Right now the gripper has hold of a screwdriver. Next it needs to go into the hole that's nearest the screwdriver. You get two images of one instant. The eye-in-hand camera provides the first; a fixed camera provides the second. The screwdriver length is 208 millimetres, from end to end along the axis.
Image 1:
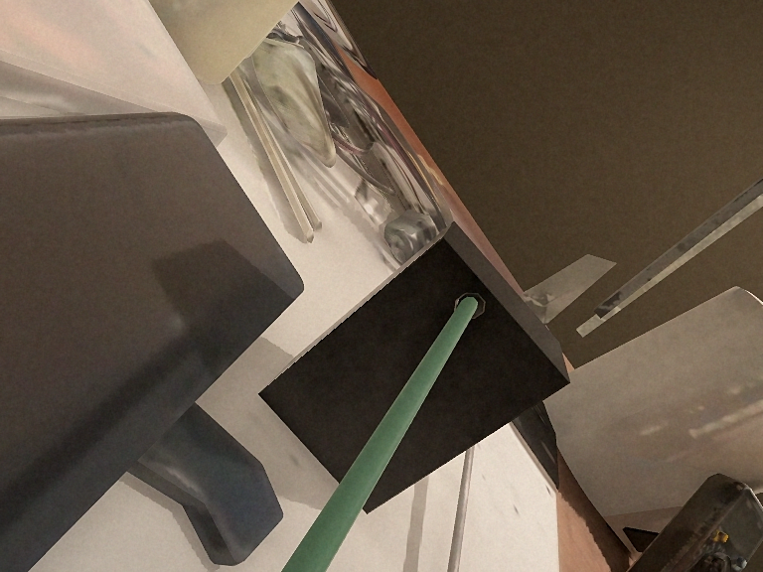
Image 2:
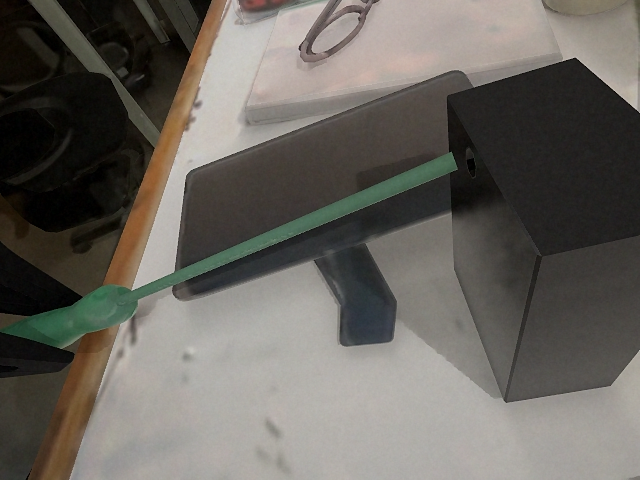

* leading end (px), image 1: (469, 304)
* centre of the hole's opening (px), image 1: (469, 306)
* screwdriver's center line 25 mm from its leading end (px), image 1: (445, 343)
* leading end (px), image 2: (455, 160)
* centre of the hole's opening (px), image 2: (470, 163)
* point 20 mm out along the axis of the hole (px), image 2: (394, 183)
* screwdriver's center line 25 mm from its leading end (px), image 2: (367, 197)
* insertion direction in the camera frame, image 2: [0.96, -0.24, -0.16]
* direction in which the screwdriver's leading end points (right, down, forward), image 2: [0.88, -0.35, -0.33]
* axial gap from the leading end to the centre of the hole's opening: 3.6 mm
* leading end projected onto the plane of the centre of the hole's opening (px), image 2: (469, 156)
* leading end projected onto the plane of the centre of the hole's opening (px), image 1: (470, 300)

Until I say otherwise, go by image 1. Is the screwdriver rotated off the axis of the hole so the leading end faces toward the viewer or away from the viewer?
toward

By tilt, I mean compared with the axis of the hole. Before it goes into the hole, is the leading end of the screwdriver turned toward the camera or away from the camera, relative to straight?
toward

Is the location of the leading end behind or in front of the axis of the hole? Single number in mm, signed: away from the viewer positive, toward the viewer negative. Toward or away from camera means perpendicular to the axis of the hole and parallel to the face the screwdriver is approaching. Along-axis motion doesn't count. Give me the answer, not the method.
-1.7
